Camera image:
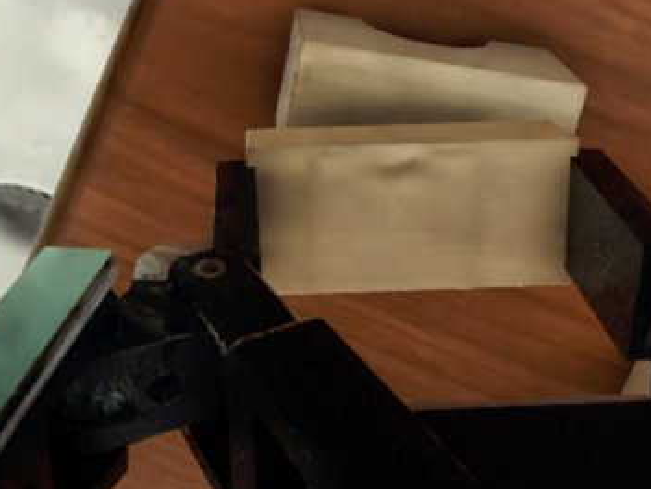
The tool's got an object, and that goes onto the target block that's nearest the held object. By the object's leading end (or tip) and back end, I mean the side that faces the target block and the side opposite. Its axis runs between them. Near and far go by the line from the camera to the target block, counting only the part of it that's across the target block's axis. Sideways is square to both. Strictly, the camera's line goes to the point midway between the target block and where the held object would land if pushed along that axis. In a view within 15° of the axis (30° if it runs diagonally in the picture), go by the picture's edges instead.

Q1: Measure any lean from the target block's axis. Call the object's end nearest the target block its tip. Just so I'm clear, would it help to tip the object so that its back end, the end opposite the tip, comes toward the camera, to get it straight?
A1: No
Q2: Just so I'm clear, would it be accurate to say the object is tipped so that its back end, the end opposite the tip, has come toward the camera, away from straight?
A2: Yes
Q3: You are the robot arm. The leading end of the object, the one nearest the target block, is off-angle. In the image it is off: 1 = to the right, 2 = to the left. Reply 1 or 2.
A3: 2
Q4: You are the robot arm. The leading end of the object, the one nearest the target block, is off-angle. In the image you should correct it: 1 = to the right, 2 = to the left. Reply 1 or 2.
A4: 1
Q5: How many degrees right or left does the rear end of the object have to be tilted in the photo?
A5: 4° left.
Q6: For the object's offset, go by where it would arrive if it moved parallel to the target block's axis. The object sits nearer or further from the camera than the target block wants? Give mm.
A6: Further, 4 mm.
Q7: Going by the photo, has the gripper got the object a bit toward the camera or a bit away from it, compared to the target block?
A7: A bit away from the camera, 4 mm.
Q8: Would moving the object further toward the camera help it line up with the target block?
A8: Yes
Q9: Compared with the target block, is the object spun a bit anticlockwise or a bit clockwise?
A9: anticlockwise
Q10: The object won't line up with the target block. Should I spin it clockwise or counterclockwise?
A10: Spin it 11° clockwise.
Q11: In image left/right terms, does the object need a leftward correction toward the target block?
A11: No
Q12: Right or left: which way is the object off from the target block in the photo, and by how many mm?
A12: Left, 11 mm
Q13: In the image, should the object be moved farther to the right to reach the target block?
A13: Yes
